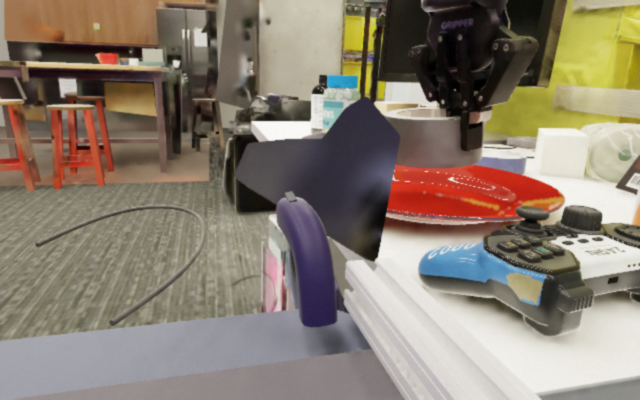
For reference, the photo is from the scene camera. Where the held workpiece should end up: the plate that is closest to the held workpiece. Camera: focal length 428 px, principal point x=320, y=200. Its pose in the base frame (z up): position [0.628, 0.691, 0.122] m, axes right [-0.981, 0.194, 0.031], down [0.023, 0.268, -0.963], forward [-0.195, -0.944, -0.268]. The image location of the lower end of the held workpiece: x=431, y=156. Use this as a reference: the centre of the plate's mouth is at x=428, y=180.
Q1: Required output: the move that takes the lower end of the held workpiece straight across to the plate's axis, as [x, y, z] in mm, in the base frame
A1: [5.0, 9.3, 0.0]
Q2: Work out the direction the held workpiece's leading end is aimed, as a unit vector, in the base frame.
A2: [-0.08, -0.03, -1.00]
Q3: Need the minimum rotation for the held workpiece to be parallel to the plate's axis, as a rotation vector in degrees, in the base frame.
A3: [2, -5, 0]
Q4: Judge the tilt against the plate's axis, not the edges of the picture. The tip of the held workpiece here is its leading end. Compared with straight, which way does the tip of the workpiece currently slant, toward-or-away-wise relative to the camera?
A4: Away from the camera
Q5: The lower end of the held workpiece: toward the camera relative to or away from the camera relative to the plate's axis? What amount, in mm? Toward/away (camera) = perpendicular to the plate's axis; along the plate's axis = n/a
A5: Unclear from this view: probably between 5.0 mm toward and 16.0 mm away. A closer look or another angle would help.
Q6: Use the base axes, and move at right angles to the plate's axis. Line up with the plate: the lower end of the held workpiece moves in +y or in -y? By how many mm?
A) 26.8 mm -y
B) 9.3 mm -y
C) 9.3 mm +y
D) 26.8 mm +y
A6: C
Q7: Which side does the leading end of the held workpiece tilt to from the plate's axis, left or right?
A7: Right
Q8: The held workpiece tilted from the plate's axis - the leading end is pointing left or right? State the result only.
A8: Right
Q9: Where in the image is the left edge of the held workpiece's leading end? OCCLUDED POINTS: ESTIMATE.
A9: x=382, y=156
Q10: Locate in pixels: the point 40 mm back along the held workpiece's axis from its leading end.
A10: x=432, y=119
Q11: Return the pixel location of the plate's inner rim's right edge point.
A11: x=557, y=191
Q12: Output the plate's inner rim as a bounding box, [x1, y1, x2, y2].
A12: [311, 159, 560, 215]
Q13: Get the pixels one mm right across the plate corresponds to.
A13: 1.0
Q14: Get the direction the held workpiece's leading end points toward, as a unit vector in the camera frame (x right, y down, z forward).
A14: [0.05, 0.95, 0.31]
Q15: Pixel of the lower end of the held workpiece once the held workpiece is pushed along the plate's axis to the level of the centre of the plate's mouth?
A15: x=428, y=178
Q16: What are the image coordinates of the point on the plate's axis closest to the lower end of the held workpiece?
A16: x=430, y=158
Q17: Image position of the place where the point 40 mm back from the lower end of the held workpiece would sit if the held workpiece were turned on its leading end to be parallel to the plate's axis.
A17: x=434, y=119
